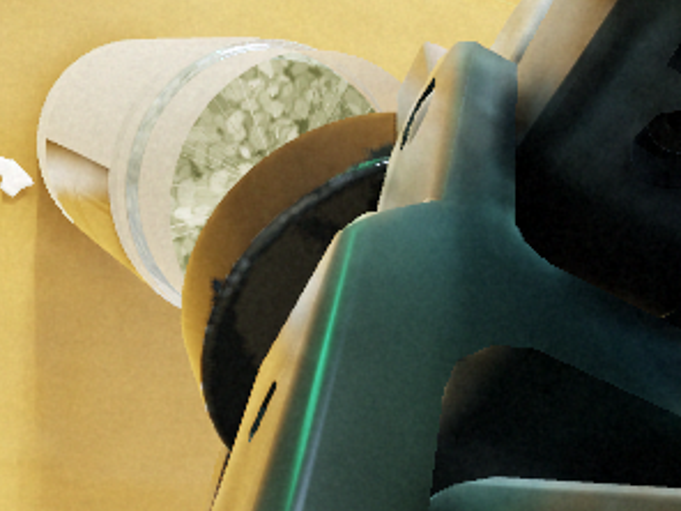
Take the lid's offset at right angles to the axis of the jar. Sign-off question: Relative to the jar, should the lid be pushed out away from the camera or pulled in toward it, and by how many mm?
In toward the camera, 3.7 mm
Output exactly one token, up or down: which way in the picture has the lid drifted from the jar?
down
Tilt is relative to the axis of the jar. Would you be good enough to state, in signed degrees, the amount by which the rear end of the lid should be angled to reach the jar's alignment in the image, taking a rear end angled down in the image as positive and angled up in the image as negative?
-18°
